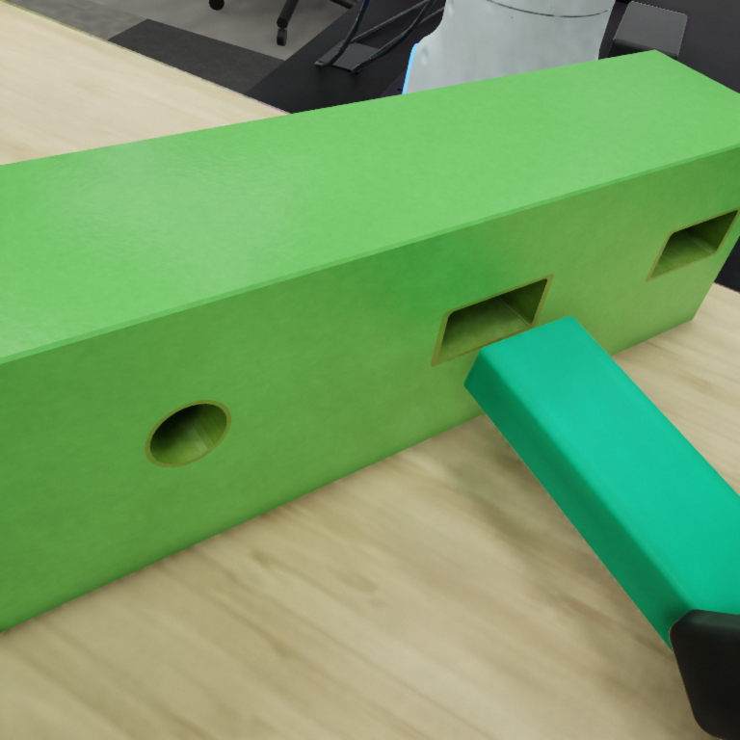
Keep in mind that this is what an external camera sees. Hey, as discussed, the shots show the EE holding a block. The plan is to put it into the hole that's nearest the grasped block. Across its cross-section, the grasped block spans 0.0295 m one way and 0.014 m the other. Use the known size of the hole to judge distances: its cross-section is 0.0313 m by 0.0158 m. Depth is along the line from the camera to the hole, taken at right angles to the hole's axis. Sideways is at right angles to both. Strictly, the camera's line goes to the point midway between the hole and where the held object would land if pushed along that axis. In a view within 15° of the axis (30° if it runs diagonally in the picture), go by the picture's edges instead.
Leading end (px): (516,348)
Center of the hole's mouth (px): (493,319)
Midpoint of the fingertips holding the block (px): (733,625)
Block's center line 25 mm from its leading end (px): (584,428)
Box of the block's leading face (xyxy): [460, 312, 572, 384]
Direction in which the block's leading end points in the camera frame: [-0.52, -0.72, 0.45]
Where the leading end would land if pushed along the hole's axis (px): (492,325)
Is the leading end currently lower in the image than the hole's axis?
Yes
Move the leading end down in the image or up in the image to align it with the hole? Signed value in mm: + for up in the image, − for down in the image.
1
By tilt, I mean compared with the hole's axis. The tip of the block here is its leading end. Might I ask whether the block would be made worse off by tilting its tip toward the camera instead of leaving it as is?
Yes
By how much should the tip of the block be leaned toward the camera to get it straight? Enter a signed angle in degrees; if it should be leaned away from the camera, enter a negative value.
-5°
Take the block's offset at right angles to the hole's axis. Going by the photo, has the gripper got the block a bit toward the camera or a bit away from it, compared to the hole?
A bit away from the camera, 2 mm.
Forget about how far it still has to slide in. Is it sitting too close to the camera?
No
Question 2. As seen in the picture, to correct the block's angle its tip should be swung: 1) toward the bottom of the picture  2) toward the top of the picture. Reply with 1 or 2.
1
